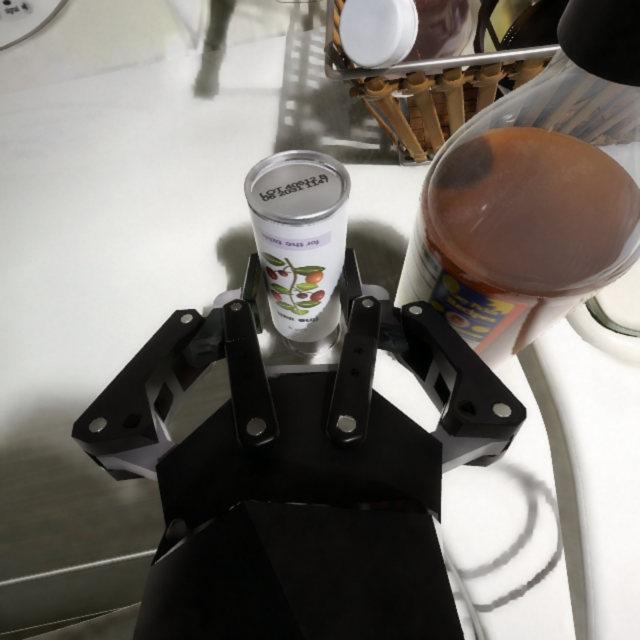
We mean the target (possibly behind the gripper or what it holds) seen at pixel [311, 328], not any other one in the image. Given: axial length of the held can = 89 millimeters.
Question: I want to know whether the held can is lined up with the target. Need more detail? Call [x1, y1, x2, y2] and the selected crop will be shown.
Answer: [170, 180, 410, 420]
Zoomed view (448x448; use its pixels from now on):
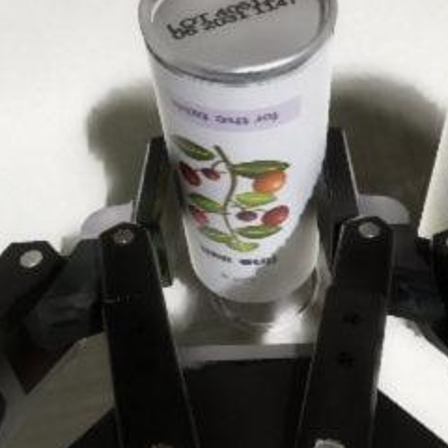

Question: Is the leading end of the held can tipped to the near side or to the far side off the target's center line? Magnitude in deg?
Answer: near side, 8°

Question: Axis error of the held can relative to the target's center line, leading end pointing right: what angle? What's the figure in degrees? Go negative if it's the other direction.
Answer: -6

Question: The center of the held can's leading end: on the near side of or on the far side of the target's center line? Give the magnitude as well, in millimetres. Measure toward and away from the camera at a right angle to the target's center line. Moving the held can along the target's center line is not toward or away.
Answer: near side, 0.4 mm

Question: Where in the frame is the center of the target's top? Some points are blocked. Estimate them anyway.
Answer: (263, 277)

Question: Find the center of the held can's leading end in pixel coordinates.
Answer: (254, 247)

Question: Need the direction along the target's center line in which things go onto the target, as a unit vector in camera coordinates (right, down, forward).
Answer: [0.08, 0.39, 0.92]

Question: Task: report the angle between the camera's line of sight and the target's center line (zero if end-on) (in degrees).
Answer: 22°

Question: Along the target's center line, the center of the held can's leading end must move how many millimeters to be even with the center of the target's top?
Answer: 27.5 mm

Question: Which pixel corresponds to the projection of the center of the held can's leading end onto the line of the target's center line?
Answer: (254, 245)

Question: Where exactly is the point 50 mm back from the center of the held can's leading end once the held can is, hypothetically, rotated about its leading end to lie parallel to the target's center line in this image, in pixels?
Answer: (232, 165)

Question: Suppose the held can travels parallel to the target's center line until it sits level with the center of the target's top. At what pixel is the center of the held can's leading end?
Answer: (262, 278)

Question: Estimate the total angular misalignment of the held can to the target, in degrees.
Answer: 10°
